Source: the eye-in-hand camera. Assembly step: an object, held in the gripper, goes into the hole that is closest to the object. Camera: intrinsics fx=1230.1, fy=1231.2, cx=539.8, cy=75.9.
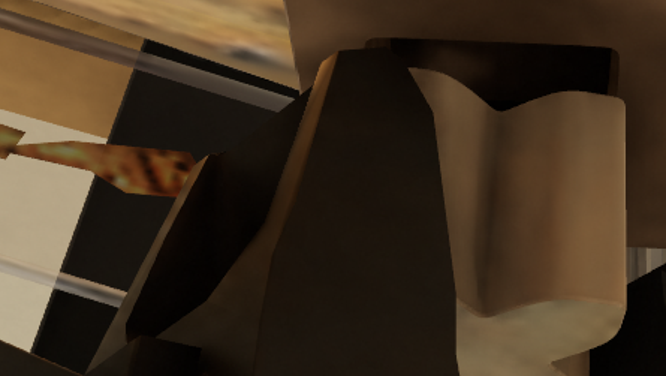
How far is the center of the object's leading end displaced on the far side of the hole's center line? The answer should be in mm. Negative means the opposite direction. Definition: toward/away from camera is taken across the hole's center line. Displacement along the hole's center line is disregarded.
2.1
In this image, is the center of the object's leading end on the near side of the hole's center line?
No
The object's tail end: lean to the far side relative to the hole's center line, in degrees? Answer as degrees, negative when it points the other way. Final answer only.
1
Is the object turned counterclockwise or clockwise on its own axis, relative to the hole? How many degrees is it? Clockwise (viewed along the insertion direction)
8° clockwise
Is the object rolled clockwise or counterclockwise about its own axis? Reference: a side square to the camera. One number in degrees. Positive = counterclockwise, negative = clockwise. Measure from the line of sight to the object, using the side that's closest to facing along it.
-5
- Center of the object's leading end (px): (490, 151)
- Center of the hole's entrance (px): (492, 123)
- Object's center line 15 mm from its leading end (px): (479, 270)
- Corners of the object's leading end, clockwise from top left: (380, 60), (629, 96), (583, 229), (366, 201)
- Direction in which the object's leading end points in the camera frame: [0.04, -0.74, 0.67]
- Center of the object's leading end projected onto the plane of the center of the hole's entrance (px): (491, 136)
